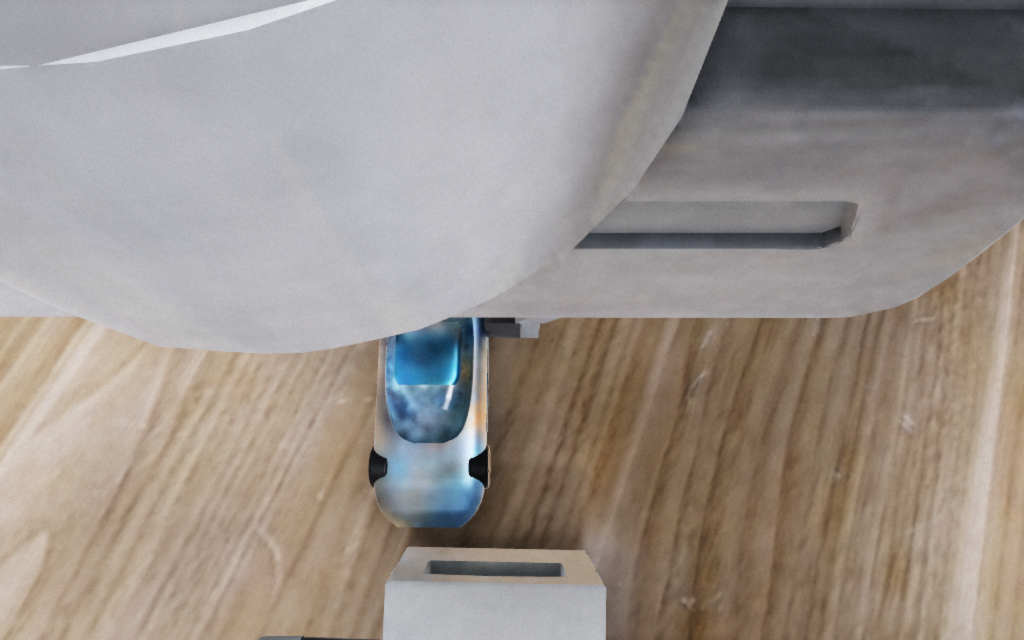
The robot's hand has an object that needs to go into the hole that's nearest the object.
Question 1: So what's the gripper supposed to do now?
Swing the object's back end 7° closer to the camera, pivoting on its leading end. Turn it 3° counterclockwise, as seen from its back end. Shift the object 16.8 mm right and 18.1 mm closer to the camera. Then push it straight in.
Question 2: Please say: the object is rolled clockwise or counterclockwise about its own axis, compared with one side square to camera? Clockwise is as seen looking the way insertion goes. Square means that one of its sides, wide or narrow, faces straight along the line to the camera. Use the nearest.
clockwise
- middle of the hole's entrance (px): (495, 568)
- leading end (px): (428, 527)
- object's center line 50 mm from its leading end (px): (435, 341)
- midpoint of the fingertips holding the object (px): (436, 312)
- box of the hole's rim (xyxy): [422, 560, 567, 577]
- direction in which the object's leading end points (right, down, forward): [0.00, 0.97, -0.24]
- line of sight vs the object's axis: 87°
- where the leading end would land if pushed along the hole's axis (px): (428, 550)
